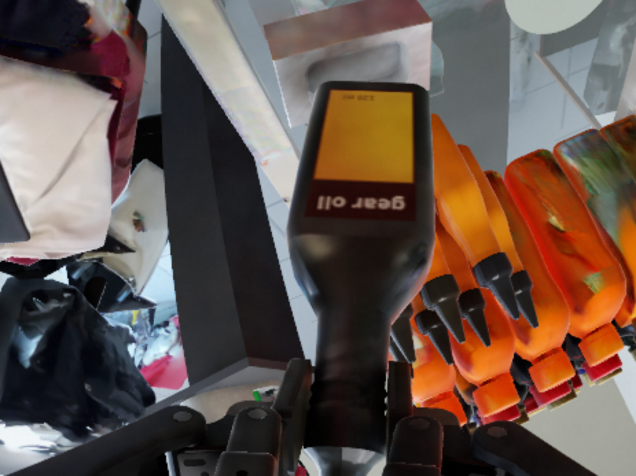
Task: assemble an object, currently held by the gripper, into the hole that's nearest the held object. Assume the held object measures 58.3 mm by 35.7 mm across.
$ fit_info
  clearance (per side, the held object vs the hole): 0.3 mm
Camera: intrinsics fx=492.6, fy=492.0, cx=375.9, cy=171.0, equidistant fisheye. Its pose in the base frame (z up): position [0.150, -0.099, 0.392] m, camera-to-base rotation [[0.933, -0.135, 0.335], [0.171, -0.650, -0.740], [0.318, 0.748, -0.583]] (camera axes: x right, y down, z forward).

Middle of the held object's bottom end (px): x=372, y=105
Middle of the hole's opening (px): x=358, y=75
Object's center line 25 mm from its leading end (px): x=369, y=137
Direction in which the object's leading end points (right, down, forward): [0.05, -0.72, 0.70]
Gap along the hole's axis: 24.6 mm
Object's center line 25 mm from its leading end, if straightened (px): x=388, y=139
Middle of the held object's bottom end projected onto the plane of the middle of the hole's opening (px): x=358, y=76

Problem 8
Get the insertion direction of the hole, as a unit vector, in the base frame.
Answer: [0.00, 0.00, -1.00]

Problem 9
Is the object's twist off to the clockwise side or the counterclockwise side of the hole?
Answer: clockwise

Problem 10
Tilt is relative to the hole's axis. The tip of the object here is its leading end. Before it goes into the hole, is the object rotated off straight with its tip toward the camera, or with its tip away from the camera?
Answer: It's rotated with its tip away from the camera.

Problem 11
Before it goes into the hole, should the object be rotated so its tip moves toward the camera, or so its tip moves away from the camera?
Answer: It should be rotated so its tip moves toward the camera.

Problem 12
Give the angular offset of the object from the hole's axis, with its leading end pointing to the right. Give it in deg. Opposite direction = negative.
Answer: 18.2

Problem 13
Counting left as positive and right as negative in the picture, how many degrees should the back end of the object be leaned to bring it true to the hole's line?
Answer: -18.2°

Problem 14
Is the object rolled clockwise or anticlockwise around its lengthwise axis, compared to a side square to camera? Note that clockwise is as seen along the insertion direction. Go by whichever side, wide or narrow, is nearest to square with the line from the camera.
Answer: Anticlockwise

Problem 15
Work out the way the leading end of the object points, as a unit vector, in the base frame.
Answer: [0.37, -0.04, -0.93]

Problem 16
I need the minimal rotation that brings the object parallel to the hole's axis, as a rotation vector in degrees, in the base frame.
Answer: [2, 22, 0]

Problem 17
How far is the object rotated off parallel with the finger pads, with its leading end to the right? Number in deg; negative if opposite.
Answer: 0.8
